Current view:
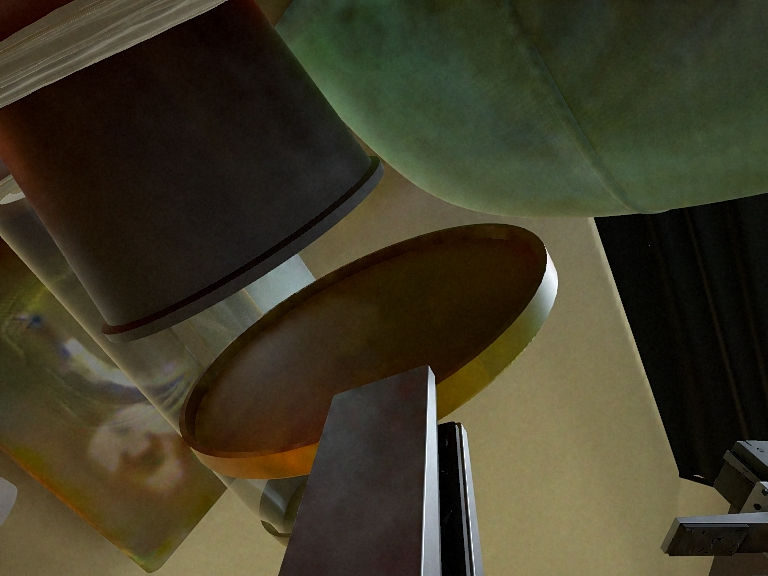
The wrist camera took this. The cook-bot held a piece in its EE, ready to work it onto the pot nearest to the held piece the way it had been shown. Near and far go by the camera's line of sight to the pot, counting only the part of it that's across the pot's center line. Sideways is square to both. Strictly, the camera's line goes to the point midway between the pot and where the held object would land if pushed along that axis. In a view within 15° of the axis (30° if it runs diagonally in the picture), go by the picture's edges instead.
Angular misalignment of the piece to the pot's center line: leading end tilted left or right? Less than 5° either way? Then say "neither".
neither
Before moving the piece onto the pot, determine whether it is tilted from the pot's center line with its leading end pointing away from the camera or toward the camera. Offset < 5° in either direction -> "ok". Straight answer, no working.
ok
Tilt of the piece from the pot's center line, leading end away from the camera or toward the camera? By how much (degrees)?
0°
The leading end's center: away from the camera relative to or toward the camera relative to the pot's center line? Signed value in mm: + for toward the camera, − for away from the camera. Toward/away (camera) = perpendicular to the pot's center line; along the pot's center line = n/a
9
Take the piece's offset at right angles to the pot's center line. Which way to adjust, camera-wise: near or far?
Far.
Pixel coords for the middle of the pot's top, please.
(250, 241)
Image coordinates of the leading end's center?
(347, 320)
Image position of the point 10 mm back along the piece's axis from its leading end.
(361, 341)
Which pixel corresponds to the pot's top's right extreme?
(376, 163)
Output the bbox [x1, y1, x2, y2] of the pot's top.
[109, 164, 384, 342]
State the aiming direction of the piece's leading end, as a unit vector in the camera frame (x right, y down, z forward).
[-0.45, -0.80, -0.38]
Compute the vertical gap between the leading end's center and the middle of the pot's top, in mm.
40
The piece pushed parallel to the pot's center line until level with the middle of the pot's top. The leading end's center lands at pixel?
(285, 224)
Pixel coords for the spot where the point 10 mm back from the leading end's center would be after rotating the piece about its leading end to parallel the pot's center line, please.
(361, 341)
